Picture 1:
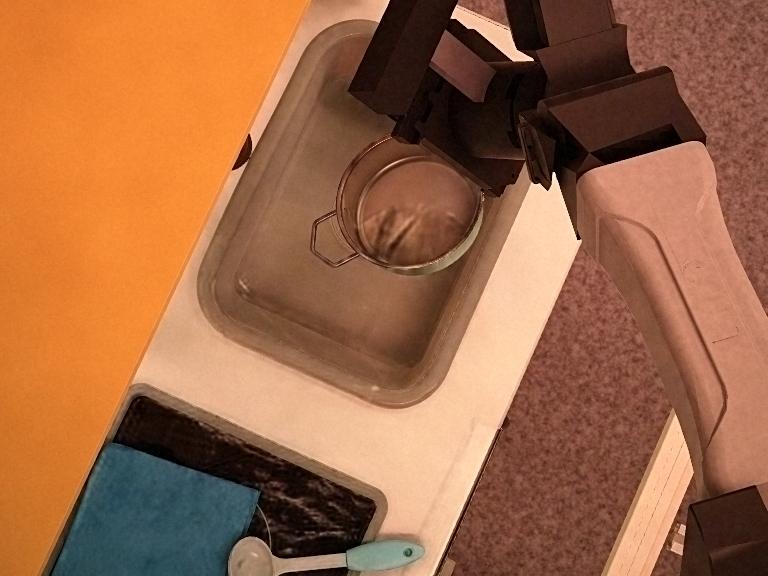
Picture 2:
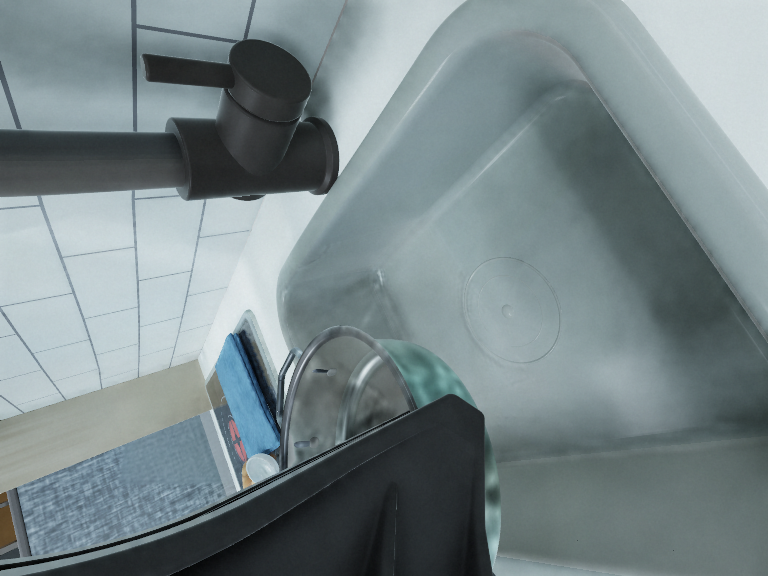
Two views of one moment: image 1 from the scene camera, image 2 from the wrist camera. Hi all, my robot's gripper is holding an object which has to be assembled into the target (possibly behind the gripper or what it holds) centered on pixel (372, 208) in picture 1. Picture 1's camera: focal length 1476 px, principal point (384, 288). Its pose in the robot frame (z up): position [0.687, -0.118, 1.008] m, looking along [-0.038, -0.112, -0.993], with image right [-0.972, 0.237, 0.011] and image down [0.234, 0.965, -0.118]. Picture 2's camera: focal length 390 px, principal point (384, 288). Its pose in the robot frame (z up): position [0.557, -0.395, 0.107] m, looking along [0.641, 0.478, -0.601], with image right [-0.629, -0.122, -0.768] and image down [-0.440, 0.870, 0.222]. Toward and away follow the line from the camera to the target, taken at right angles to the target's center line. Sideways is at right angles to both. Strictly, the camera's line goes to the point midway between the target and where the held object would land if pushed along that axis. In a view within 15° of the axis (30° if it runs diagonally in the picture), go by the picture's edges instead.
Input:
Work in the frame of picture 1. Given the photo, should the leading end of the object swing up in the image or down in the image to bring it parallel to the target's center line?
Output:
Up

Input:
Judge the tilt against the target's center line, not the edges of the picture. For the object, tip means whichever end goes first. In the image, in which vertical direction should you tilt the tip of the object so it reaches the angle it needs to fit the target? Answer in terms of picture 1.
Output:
Up

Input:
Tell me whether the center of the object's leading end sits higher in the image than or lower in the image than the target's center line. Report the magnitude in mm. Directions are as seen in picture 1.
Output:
Lower, 8.6 mm

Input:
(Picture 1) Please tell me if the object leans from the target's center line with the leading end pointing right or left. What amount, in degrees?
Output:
Right, 15 degrees
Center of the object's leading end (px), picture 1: (418, 215)
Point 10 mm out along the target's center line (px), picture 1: (373, 205)
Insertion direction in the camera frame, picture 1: [-0.01, 0.12, 0.99]
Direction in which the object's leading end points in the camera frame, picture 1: [0.25, 0.32, 0.91]
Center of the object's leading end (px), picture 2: (407, 464)
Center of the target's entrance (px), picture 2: (409, 366)
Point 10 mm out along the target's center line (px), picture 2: (392, 374)
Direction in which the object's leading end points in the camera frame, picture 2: [0.82, 0.11, 0.57]
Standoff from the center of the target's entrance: 23.5 mm
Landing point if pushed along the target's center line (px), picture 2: (450, 435)
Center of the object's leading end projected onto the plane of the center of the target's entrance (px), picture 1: (417, 220)
